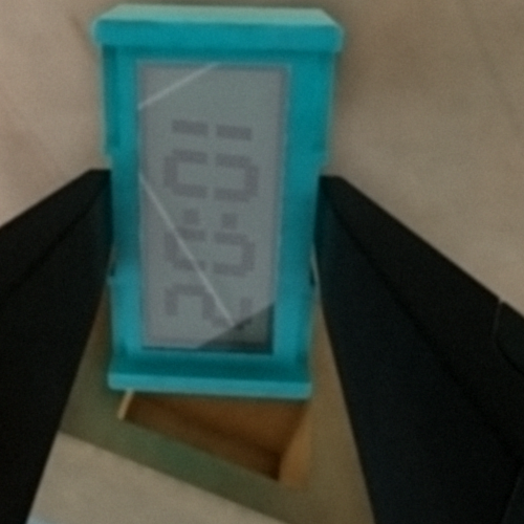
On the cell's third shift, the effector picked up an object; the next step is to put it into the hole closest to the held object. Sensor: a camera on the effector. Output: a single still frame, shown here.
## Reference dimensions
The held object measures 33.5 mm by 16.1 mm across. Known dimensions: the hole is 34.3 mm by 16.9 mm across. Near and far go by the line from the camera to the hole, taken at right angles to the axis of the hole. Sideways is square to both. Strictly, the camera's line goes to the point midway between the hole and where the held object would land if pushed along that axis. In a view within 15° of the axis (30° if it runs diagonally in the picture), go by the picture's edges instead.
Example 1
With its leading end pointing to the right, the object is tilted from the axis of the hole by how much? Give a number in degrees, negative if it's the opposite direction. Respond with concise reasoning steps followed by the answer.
Leading end at (211, 355)
50 mm back along its center line: (216, 92)
If it were straight, that would be at (296, 126)
The difference has a component of 90.0 px to the left
At about 6.77 px/mm, that's 90.0 / 6.77 = 13.3 mm
Its back end leans asin(13.3 / 50) = 15° that way, so its leading end points to the right
So: +15

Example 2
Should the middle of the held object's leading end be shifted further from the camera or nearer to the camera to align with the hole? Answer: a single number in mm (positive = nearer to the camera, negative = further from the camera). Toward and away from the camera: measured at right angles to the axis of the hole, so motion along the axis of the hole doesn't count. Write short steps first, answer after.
Leading end at (211, 355), hole at (220, 406)
Gap along the axis ≈ 9.2 mm
Pushed straight in, it lands at (199, 387)
Its miss has a component of 6.7 px further from the camera
Scale that way ≈ 5.14 px/mm
Offset = 6.7 / 5.14 = 1.3 mm
So: +1.3

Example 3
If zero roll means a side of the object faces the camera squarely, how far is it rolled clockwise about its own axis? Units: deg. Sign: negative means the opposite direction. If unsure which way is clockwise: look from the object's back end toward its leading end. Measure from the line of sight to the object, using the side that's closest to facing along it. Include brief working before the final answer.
Across its leading end, its midline runs from (119, 351) to (304, 360)
Square to the camera, that would run from (118, 353) to (303, 357)
So it's rolled about 2° clockwise
So: +2

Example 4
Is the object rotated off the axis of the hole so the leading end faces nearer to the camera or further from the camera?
nearer

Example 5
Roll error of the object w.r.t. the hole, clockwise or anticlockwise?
anticlockwise

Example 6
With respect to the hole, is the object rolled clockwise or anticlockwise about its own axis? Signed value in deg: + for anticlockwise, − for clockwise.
+9

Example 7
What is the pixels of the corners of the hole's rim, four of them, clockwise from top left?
(148, 334), (312, 396), (308, 493), (116, 417)

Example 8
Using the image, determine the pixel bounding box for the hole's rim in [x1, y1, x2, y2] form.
[116, 334, 312, 493]

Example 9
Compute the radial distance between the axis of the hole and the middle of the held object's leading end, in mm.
5.0
